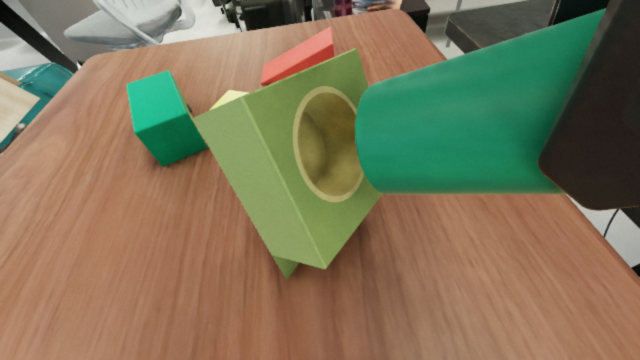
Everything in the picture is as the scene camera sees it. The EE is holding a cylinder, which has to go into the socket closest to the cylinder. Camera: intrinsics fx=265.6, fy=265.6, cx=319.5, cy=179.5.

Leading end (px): [384, 139]
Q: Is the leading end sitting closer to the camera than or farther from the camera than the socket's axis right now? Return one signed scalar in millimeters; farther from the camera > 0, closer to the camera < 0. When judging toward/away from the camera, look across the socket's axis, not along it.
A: 3.1
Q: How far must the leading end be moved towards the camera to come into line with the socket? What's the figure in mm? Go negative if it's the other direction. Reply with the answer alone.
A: 3.1
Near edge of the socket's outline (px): [298, 150]
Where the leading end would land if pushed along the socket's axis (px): [342, 145]
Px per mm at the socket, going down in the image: 3.4
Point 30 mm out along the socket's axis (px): [439, 129]
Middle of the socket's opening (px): [335, 144]
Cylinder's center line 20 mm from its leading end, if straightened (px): [465, 128]
